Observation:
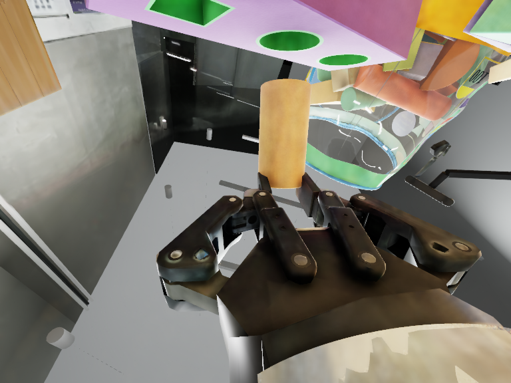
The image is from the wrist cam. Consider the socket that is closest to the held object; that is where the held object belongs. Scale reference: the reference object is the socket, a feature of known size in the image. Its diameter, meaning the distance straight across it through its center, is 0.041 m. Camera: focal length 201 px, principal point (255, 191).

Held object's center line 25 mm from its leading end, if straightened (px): (283, 121)
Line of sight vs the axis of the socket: 75 degrees
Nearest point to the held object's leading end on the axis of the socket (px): (285, 85)
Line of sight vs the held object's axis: 76 degrees
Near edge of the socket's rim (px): (289, 31)
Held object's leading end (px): (285, 86)
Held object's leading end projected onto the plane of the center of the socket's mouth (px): (289, 44)
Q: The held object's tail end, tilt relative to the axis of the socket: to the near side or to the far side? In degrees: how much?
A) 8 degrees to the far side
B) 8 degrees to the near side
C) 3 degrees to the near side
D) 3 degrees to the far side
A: B
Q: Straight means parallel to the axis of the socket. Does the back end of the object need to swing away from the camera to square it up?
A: Yes
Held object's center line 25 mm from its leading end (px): (284, 121)
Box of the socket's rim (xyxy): [259, 31, 319, 50]
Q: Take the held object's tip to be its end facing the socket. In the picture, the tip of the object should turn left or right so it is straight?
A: right
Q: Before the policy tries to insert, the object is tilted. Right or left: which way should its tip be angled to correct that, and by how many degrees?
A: Right, 2 degrees
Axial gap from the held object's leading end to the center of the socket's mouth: 26.4 mm
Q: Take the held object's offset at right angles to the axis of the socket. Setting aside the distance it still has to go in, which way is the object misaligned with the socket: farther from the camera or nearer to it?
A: Farther
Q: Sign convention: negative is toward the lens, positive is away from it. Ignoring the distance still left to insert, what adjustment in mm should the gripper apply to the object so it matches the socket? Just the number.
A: -4.2
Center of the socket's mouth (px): (289, 42)
